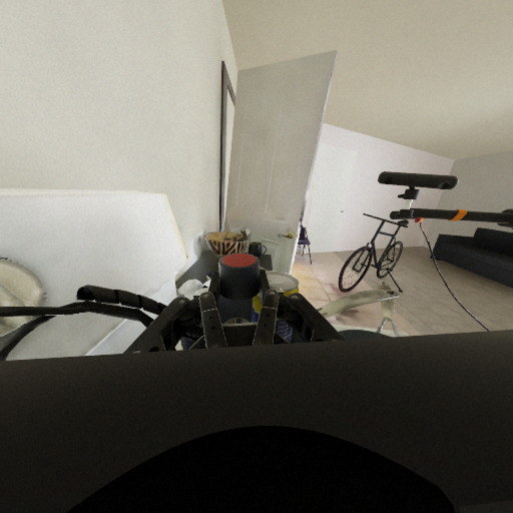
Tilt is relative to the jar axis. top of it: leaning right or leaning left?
left
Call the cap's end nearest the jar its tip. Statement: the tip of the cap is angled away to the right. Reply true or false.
true
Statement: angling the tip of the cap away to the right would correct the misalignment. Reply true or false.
false
